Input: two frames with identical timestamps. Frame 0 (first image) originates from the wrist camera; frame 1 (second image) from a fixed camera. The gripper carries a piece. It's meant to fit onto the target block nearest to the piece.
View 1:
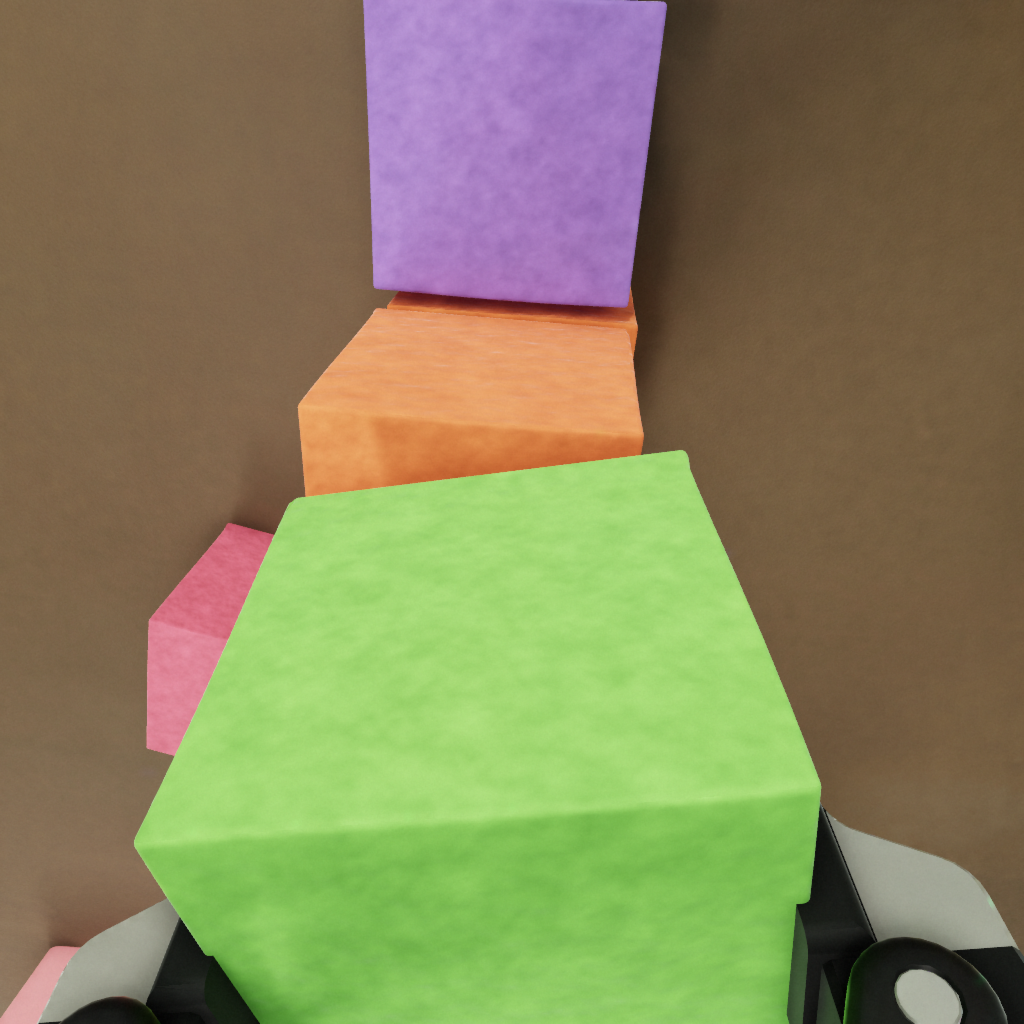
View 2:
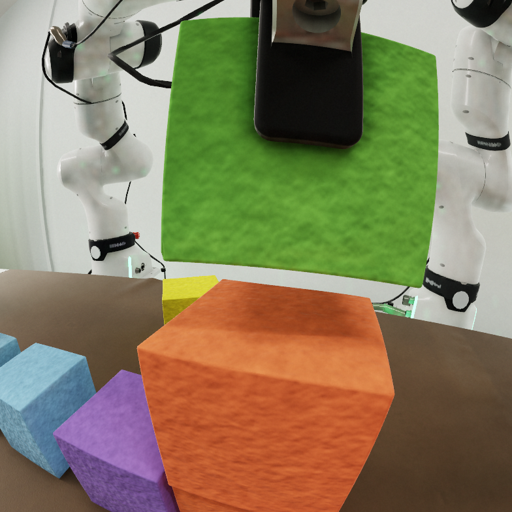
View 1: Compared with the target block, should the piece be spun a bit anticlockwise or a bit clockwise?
clockwise
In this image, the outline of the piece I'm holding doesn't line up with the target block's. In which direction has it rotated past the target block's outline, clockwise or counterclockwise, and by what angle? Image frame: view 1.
Counterclockwise, 12°.
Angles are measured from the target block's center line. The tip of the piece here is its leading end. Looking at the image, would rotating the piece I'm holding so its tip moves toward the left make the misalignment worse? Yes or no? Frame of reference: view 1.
Yes
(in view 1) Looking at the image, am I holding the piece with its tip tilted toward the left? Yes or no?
Yes
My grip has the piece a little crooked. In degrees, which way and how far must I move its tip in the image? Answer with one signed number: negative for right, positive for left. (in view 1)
-4°
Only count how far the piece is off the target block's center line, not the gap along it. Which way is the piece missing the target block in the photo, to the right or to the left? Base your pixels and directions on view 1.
It's missing it to the right.
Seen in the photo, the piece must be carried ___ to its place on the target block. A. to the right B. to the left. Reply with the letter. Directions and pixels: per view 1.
B
